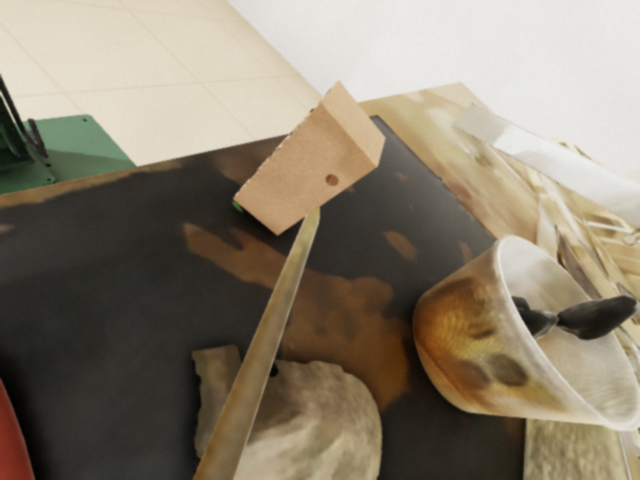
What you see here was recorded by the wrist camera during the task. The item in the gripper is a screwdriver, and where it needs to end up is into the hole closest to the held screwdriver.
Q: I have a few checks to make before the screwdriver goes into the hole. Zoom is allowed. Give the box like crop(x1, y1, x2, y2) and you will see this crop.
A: crop(260, 140, 380, 260)
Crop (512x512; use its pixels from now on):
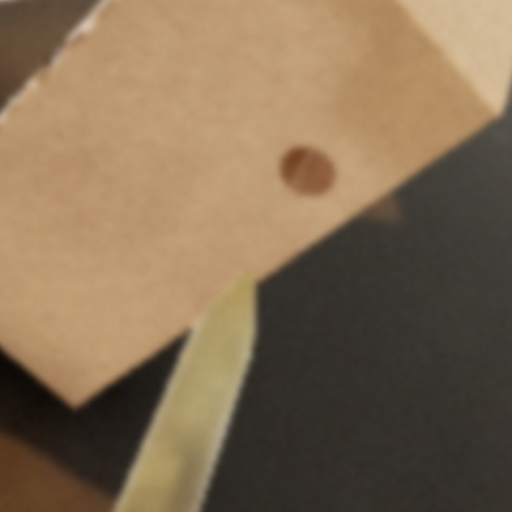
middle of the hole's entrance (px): x=307, y=172
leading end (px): x=244, y=280
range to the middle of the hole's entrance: 14.3 cm
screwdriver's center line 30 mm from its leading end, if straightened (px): x=142, y=493
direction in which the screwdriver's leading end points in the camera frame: [0.16, -0.56, 0.81]
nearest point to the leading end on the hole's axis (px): x=236, y=323
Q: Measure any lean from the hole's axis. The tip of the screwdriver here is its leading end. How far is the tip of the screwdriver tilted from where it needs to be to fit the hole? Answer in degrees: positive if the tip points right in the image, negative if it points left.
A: -3°
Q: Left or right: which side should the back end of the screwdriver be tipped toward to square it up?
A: Left
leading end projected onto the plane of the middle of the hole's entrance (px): x=316, y=130
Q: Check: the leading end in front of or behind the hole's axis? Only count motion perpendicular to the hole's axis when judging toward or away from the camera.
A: in front
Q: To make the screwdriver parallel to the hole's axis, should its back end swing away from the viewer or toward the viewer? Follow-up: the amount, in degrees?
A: away, 13 deg
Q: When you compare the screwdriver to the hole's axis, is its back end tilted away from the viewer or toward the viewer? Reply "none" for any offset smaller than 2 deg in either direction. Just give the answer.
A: toward
